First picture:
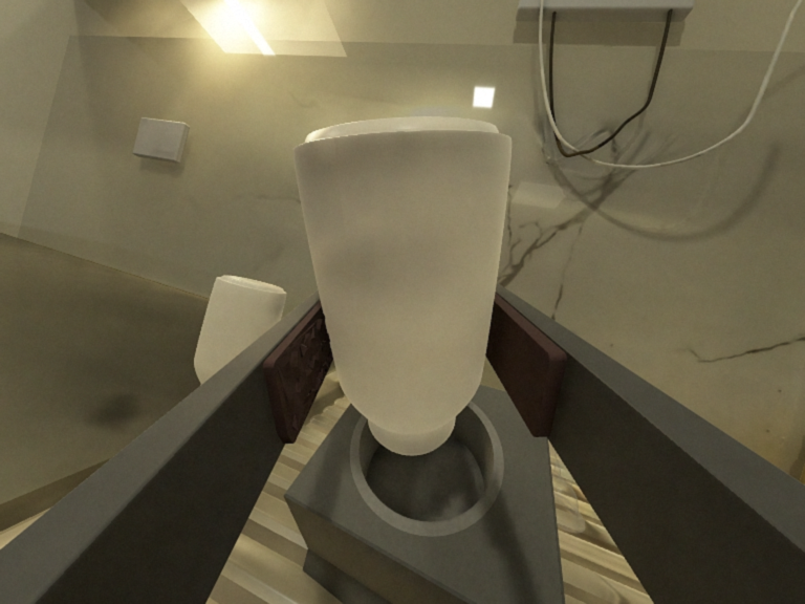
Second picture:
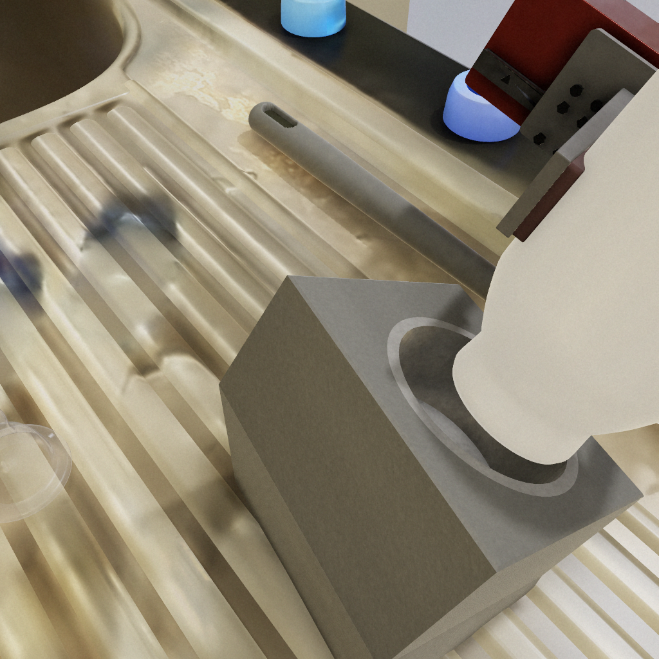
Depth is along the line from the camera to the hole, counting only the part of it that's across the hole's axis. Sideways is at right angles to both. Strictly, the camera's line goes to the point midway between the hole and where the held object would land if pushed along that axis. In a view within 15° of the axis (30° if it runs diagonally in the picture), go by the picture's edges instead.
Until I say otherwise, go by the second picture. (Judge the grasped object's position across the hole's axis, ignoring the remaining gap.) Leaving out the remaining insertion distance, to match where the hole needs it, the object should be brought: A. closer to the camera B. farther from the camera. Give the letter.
B
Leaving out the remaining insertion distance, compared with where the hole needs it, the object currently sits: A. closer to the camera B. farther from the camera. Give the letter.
A
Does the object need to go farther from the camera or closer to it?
Farther from the camera, by 7 mm.
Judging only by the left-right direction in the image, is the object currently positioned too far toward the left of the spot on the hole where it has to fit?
No
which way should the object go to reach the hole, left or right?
left
